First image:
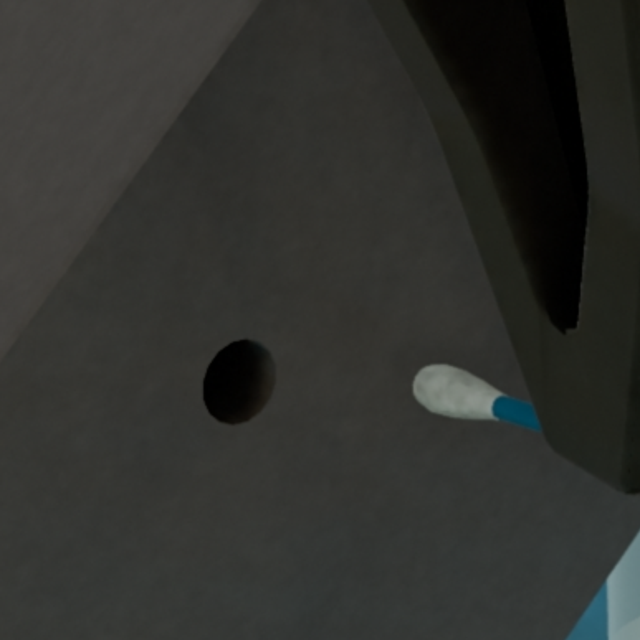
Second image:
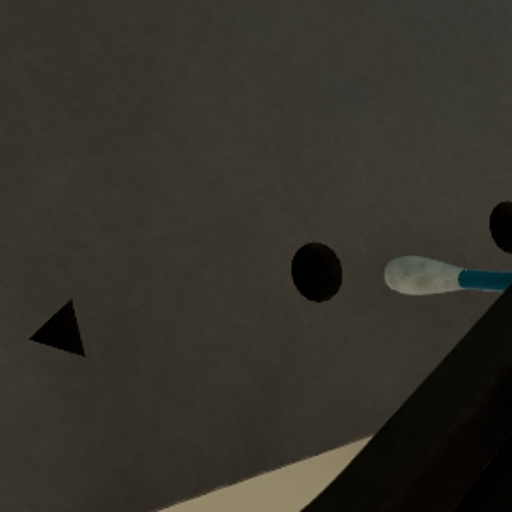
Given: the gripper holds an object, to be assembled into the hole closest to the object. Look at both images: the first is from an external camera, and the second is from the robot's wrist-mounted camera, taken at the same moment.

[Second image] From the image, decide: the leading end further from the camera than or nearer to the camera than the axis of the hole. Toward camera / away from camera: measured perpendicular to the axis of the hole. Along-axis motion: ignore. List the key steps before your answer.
The second image: leading end at (389,273), hole at (317,272)
The first image: leading end at (423,383), hole at (239,382)
Let g be the gap along the axis, d the offset away from the second image's camera, and s the offset downward in the second image
s ≈ 2.5 mm
In the second image it looks 8.9 mm out along the axis: 0.55 g + 0.83 d - 0.01 s = 8.9
In the first image it looks 16.2 mm out along the axis: 0.63 g - 0.18 d - 0.76 s = 16.2
Solving: g = 26.7 mm, d = -7.0 mm
So: nearer

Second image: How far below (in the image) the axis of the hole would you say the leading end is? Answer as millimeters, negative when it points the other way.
2.5

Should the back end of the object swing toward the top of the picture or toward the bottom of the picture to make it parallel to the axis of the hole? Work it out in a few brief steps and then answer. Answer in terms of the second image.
Leading end at (389,273)
20 mm back along its center line: (498,281)
If it were straight, that would be at (494,250)
The difference has a component of 31.3 px toward the bottom of the picture
At about 8.87 px/mm, that's 31.3 / 8.87 = 3.5 mm
Its back end leans asin(3.5 / 20) = 10° that way, so its leading end points toward the top of the picture
So: up
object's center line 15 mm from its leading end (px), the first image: (504,408)
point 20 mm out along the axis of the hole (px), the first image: (355,436)
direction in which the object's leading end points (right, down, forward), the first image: [-0.50, -0.15, 0.85]
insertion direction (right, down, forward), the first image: [-0.60, -0.26, 0.76]
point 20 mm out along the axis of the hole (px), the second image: (396,252)
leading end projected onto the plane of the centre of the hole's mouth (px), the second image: (282,297)
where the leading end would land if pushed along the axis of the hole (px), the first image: (264,313)
